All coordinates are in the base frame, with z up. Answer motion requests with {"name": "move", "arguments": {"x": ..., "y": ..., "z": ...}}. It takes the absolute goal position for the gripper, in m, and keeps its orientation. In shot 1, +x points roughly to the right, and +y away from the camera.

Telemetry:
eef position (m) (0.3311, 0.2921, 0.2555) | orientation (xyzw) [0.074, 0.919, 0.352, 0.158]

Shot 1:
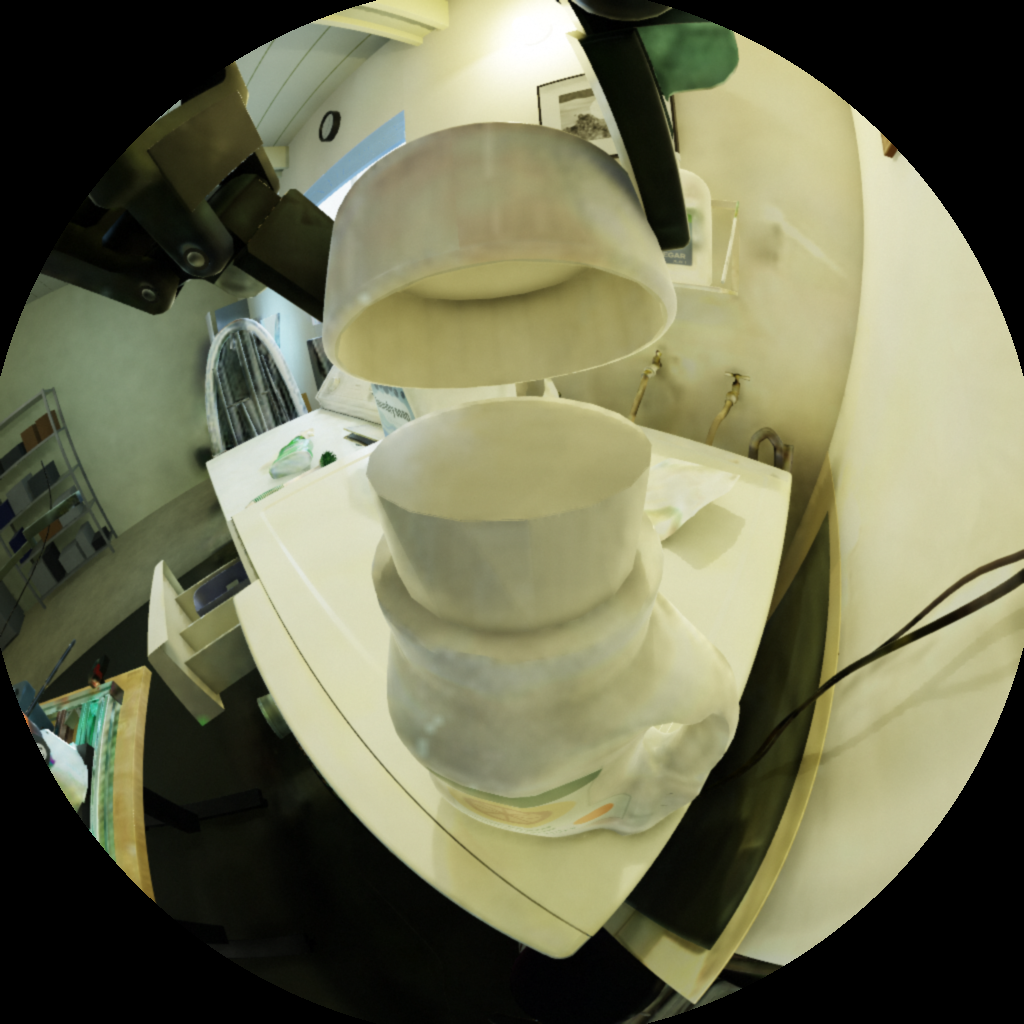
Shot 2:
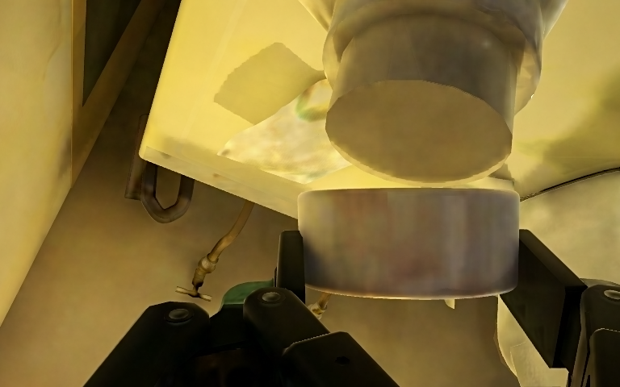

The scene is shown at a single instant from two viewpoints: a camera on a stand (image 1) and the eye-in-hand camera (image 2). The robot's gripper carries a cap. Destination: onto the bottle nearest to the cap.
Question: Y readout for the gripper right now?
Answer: 0.2921 m

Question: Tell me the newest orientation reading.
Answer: [0.074, 0.919, 0.352, 0.158]

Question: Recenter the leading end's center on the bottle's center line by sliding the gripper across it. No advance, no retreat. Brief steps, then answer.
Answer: Now at (0.3311, 0.2921, 0.2555)
Move by (-0.0003, -0.0003, 0.0000)
x: 0.3311 - 0.0003 = 0.3308
y: 0.2921 - 0.0003 = 0.2918
z: 0.2555 + 0.0000 = 0.2555
Final answer: {"name": "move", "arguments": {"x": 0.3308, "y": 0.2918, "z": 0.2555}}
